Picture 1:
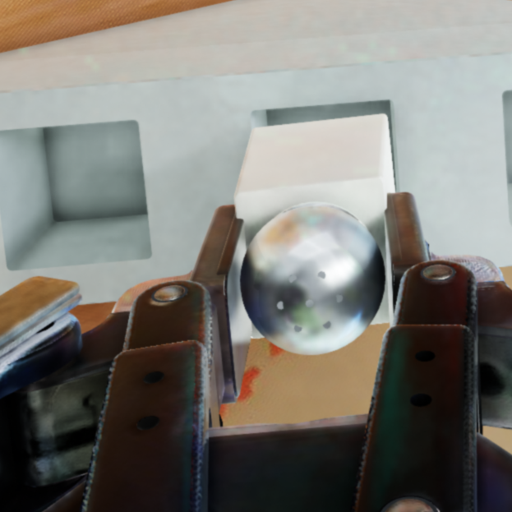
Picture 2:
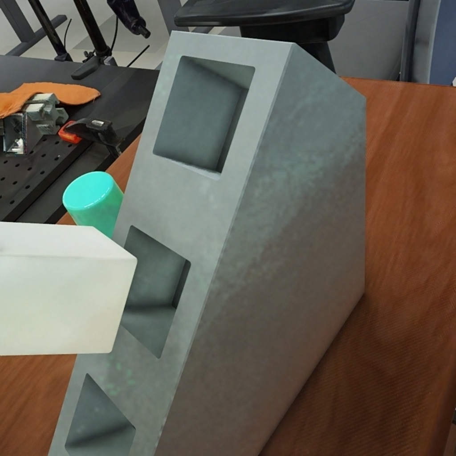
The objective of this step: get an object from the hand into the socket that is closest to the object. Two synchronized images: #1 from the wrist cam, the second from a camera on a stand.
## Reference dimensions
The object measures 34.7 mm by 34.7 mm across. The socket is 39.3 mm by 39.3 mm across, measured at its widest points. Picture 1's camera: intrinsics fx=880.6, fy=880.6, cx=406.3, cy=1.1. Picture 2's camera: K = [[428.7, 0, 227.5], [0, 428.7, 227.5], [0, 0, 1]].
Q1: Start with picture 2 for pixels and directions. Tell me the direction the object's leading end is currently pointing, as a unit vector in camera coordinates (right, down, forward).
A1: [0.70, 0.11, 0.71]
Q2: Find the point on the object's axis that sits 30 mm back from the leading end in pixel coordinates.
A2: (15, 284)
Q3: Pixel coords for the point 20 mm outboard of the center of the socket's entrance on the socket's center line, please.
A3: (99, 290)
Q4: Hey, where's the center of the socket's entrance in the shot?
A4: (144, 288)
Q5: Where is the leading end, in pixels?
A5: (102, 286)
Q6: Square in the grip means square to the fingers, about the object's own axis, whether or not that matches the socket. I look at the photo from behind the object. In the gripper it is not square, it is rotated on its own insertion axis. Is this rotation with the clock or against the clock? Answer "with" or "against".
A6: against
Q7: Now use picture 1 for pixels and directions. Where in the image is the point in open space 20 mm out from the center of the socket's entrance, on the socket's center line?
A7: (325, 198)
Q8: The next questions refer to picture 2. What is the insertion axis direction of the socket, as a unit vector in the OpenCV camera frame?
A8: [0.65, 0.08, 0.76]
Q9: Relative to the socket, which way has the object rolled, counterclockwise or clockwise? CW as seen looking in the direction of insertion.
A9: Counterclockwise
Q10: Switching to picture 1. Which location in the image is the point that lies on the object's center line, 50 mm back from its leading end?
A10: (317, 247)
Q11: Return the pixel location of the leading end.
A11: (326, 187)
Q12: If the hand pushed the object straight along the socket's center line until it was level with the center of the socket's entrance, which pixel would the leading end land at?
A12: (328, 166)
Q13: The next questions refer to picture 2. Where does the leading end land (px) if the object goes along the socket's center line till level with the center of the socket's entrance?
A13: (141, 285)
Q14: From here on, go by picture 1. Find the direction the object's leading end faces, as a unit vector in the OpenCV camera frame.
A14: [-0.06, -0.03, 1.00]
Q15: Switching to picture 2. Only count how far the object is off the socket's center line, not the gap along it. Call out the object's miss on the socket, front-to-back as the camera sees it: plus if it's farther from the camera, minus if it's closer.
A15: +2 mm
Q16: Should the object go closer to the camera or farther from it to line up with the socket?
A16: Closer
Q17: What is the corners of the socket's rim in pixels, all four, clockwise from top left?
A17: (130, 224), (191, 262), (159, 360), (105, 310)
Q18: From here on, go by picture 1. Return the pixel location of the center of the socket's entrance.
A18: (327, 174)
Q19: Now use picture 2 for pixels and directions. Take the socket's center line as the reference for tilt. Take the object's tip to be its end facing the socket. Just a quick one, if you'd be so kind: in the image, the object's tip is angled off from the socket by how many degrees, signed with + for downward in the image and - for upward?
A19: +2°
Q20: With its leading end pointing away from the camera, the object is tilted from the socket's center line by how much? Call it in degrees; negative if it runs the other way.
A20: -4
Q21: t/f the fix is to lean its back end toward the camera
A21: true
